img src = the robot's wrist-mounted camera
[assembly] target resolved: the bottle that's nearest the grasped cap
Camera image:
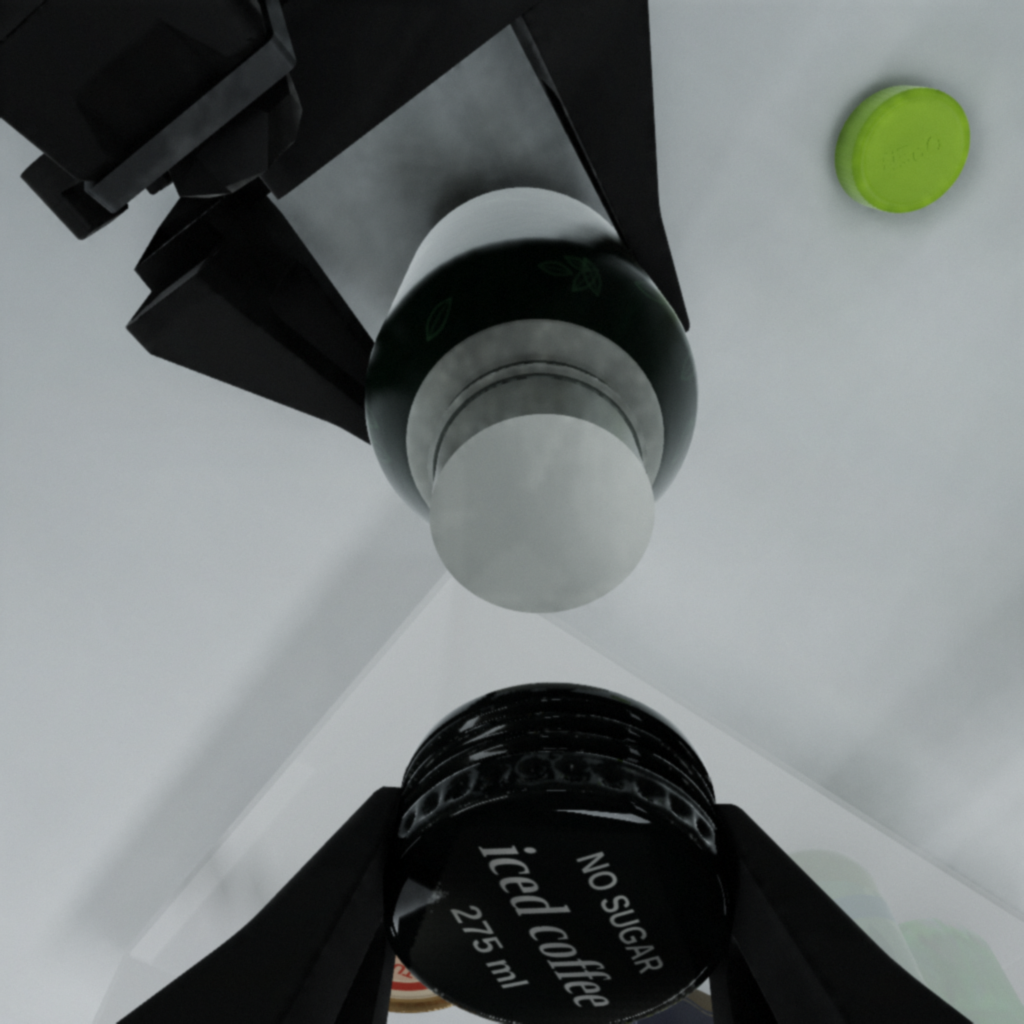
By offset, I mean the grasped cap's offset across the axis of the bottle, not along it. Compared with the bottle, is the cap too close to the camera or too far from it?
Too far

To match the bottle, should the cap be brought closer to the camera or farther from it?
Closer

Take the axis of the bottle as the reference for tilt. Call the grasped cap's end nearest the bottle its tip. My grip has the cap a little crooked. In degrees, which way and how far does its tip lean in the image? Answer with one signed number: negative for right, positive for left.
-4°
